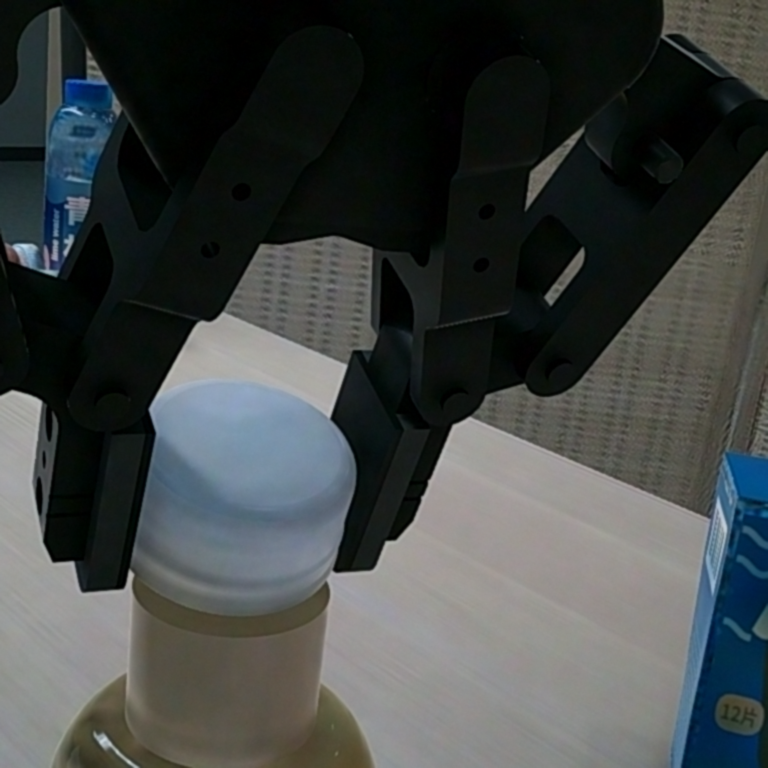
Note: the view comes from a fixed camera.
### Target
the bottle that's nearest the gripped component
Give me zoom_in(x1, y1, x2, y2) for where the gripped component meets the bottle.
zoom_in(40, 340, 390, 690)
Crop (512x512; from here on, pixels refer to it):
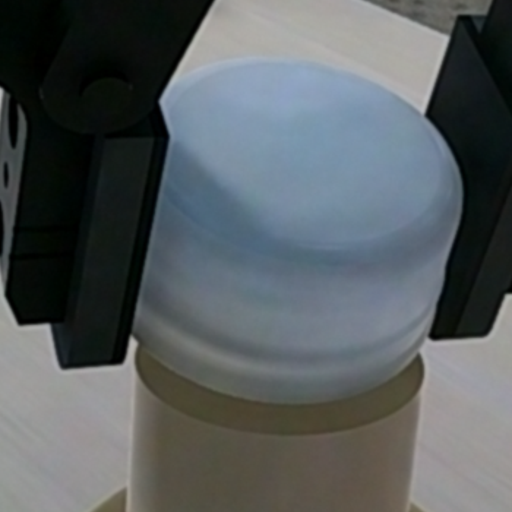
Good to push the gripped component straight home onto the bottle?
No. Swing the gripped component's top 7° left and 17° away from the camera, pivoting on its bottom. Shift the gripped component 2 mm right and 5 mm towards the camera. Then slide it straight on.
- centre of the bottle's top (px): (281, 359)
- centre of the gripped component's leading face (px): (271, 279)
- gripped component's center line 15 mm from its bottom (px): (294, 188)
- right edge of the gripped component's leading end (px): (433, 305)
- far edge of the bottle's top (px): (286, 293)
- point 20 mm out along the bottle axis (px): (294, 208)
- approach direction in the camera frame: [-0.12, 0.94, 0.31]
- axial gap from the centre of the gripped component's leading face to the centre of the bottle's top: 8 mm
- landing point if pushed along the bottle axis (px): (266, 337)
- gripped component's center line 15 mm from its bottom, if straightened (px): (280, 166)
